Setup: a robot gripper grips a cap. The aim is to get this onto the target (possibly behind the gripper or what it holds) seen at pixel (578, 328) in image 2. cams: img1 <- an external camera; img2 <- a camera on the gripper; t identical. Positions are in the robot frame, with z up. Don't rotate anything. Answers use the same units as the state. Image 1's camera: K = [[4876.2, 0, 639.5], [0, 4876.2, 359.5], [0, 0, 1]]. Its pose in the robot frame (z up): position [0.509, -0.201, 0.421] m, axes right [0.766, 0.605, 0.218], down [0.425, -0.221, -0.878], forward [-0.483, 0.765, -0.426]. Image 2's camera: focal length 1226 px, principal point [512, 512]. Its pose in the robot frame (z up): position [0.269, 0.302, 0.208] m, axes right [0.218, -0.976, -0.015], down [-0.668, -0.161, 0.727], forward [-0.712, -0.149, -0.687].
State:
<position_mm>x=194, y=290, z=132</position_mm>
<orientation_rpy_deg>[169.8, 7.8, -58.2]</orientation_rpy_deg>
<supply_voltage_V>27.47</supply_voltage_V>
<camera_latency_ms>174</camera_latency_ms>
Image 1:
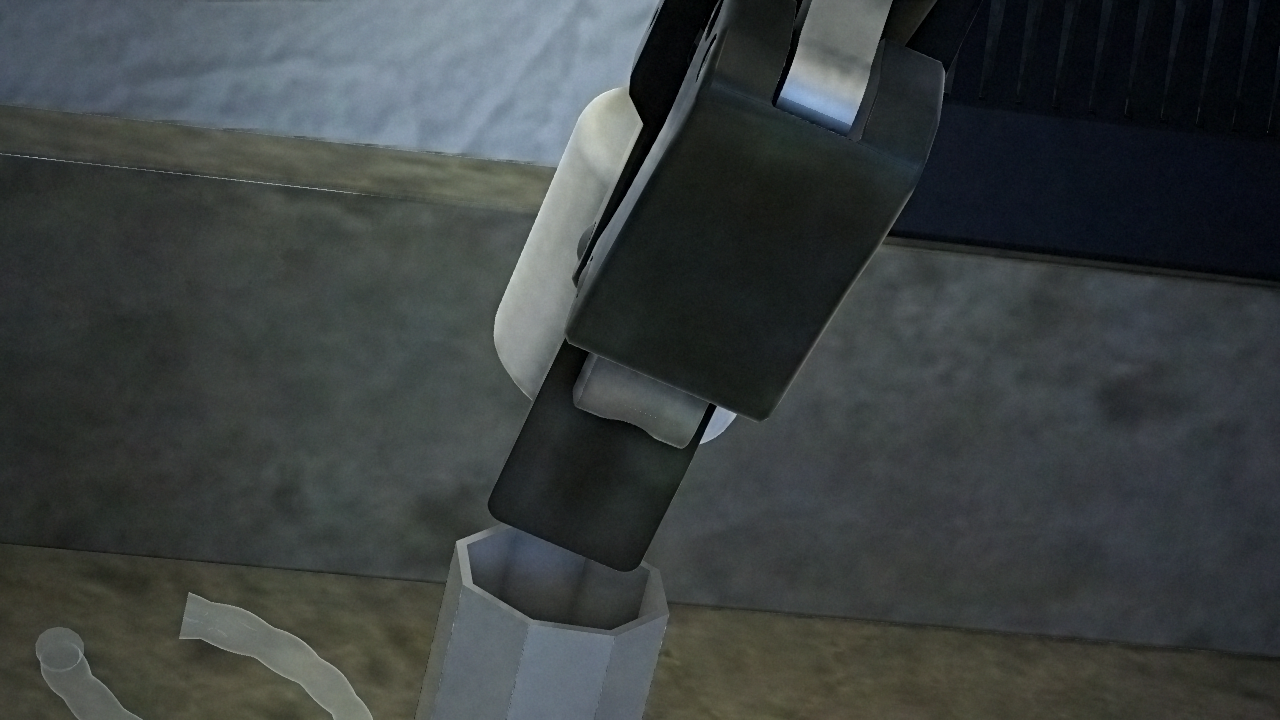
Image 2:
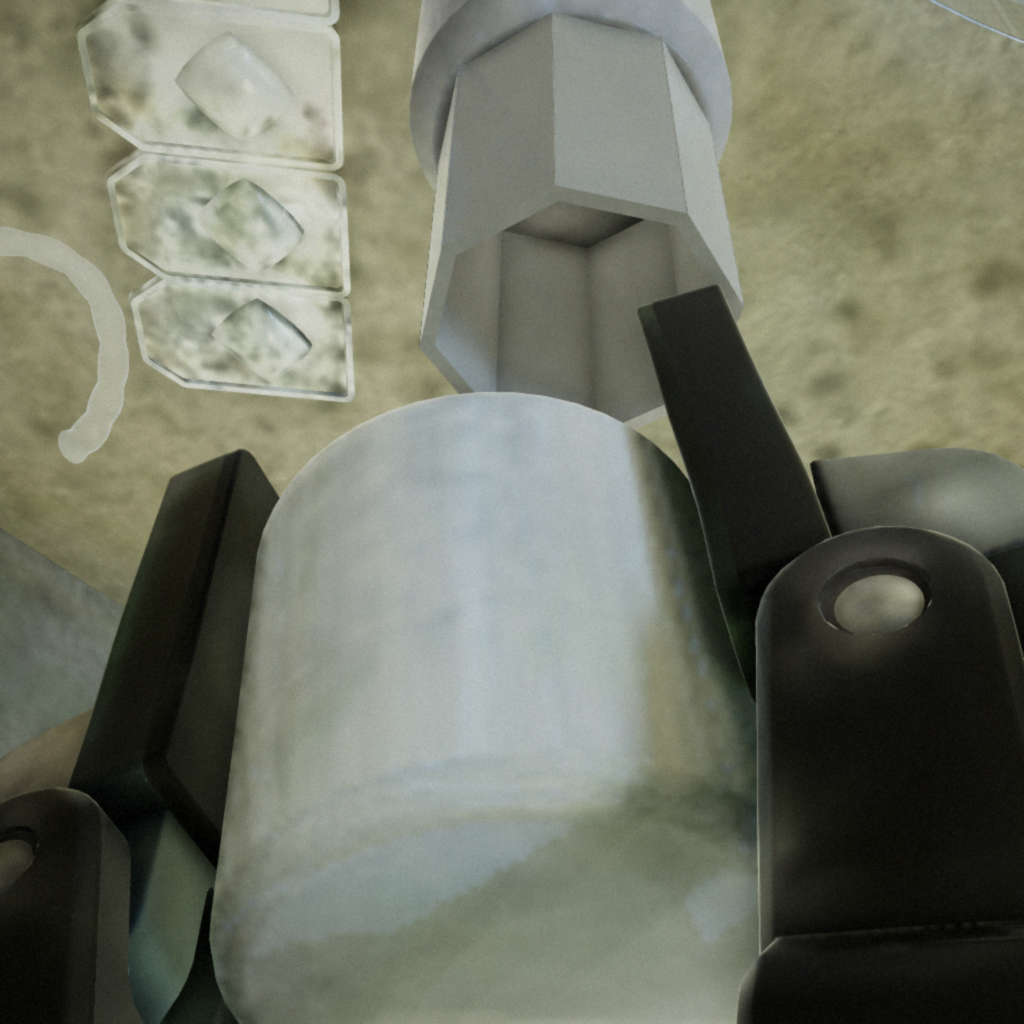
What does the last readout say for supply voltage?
27.47 V
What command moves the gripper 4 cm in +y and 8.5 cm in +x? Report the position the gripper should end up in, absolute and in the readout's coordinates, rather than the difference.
x=279, y=330, z=132
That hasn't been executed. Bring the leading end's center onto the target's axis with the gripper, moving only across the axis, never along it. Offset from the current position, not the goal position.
x=4, y=-7, z=0
